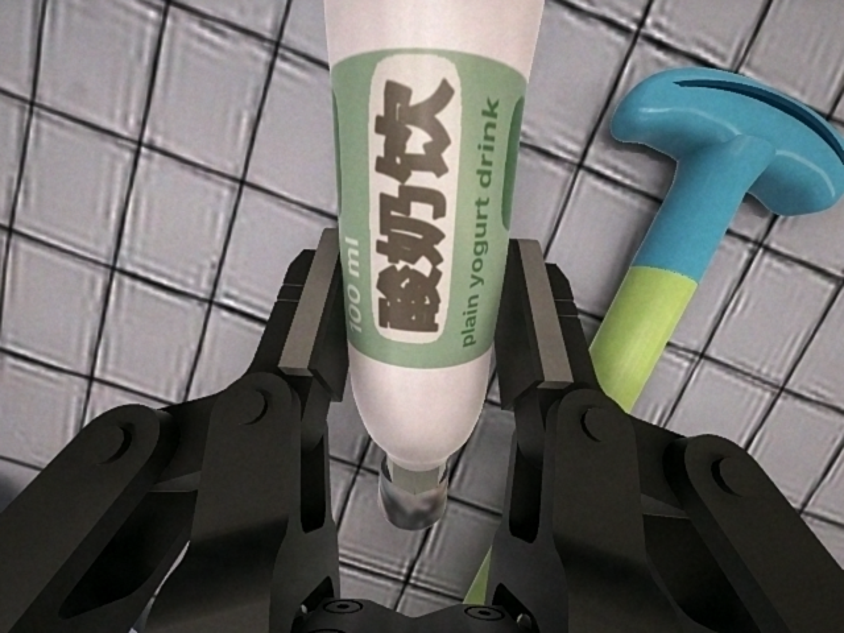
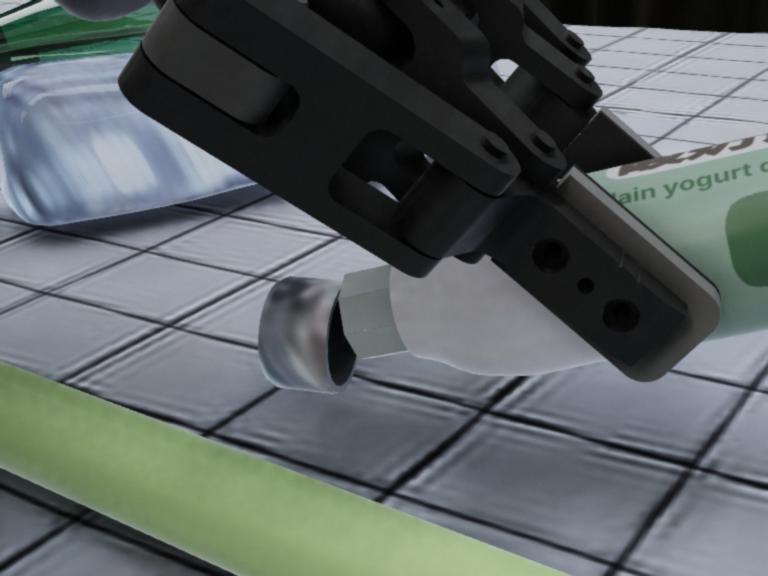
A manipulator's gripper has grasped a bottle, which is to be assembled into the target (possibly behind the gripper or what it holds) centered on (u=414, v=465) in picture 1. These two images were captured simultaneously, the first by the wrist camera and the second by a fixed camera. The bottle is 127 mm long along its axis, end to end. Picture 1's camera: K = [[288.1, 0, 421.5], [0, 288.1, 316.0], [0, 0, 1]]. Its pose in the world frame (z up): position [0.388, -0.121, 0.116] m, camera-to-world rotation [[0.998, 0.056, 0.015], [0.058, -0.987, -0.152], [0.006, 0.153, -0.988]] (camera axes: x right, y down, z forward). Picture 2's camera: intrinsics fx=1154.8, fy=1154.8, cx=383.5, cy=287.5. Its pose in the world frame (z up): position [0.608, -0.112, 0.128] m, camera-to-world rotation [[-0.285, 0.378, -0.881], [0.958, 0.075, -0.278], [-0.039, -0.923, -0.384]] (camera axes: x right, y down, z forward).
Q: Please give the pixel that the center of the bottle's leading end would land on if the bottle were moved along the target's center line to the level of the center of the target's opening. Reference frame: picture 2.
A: (342, 315)
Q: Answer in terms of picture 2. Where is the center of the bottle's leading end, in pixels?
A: (358, 316)
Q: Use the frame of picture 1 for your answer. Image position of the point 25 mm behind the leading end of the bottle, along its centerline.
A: (418, 410)
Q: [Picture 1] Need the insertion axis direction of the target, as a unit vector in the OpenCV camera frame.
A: [-0.06, 0.99, 0.14]
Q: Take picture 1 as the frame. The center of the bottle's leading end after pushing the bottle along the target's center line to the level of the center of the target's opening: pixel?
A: (415, 476)
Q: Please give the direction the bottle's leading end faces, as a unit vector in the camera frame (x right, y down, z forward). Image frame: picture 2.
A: [-0.91, 0.19, 0.36]
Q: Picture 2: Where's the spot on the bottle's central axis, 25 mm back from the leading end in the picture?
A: (465, 295)
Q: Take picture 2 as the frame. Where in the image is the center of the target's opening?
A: (343, 337)
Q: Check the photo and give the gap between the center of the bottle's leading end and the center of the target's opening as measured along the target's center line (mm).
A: 3.8 mm
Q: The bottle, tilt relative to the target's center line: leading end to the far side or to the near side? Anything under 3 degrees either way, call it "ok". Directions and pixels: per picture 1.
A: Far side
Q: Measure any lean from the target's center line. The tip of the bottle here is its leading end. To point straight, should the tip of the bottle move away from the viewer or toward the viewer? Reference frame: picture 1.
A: toward
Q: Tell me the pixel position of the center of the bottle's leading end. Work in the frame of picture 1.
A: (416, 466)
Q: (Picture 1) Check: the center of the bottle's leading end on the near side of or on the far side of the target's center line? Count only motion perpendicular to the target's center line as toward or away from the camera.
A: Near side
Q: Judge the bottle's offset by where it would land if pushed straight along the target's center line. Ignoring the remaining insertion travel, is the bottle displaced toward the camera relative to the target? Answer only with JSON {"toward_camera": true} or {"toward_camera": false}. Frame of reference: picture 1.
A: {"toward_camera": true}
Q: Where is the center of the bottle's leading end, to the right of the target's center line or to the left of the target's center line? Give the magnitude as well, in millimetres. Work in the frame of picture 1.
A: Right, 0.6 mm
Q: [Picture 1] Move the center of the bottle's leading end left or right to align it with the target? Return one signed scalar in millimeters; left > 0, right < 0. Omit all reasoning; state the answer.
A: 0.6
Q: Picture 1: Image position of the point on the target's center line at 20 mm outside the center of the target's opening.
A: (417, 414)
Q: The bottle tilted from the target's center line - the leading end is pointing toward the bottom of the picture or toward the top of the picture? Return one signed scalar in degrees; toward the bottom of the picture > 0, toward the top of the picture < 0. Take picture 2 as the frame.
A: 15
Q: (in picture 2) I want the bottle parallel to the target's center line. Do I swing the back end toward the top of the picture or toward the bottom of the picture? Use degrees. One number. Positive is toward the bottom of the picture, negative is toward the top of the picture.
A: 15
